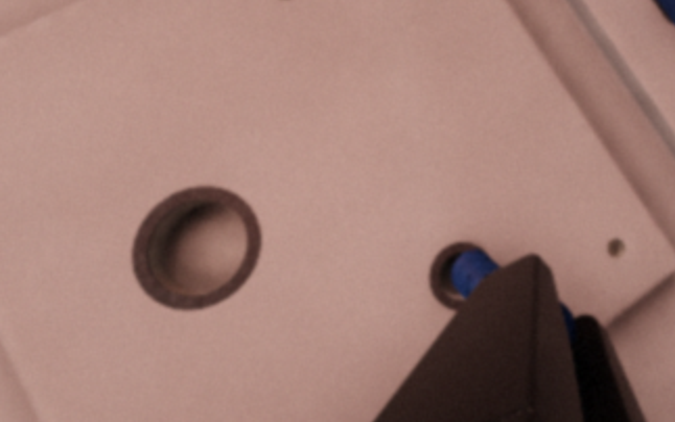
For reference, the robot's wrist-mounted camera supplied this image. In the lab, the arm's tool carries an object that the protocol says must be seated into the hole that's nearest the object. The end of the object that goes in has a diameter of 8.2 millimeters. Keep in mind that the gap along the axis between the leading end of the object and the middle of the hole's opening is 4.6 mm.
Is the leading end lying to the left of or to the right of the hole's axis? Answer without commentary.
right
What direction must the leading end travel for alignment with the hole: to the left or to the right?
left
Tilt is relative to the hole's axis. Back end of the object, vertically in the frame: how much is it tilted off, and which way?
19°, down
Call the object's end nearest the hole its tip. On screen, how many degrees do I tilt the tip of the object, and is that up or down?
19°, down
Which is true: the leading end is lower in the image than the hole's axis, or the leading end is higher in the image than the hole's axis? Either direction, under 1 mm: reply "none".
higher
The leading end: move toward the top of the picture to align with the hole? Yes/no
no
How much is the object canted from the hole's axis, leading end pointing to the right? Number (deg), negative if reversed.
-19
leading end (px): [470, 269]
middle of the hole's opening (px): [462, 276]
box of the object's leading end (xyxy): [449, 248, 490, 291]
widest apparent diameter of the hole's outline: 48 px
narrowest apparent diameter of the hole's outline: 45 px
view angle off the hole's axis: 5°
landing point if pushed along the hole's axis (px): [468, 268]
